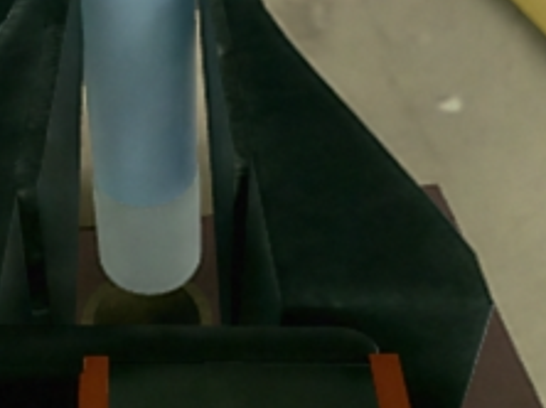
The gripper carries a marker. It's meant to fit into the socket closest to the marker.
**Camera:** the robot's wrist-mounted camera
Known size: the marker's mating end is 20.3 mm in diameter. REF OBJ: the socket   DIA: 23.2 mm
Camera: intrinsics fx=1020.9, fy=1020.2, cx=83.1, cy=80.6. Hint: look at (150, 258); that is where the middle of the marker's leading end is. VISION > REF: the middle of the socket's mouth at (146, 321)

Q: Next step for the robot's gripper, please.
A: Swing the marker's back end 3° towards the camera, pivoting on its leading end. Shift the marker 2 mm left and 2 mm towards the camera. Then push it straight in.
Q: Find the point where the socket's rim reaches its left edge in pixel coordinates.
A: (92, 325)
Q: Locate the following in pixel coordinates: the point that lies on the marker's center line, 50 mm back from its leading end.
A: (139, 68)
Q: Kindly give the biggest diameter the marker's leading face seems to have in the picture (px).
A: 98 px
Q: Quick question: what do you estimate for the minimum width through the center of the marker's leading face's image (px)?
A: 75 px
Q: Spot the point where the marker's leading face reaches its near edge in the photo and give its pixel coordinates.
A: (154, 297)
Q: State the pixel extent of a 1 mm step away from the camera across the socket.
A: 3.9
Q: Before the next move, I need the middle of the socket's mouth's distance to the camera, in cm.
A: 22.7 cm
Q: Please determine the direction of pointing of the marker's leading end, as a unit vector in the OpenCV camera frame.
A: [0.08, 0.77, 0.63]
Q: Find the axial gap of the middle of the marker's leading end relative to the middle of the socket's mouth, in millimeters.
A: 19 mm
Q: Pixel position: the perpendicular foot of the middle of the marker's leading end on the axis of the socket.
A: (140, 268)
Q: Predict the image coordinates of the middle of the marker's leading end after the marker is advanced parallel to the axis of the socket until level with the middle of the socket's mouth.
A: (155, 311)
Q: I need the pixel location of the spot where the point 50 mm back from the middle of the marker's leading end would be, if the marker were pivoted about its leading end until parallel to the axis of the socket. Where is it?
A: (133, 80)
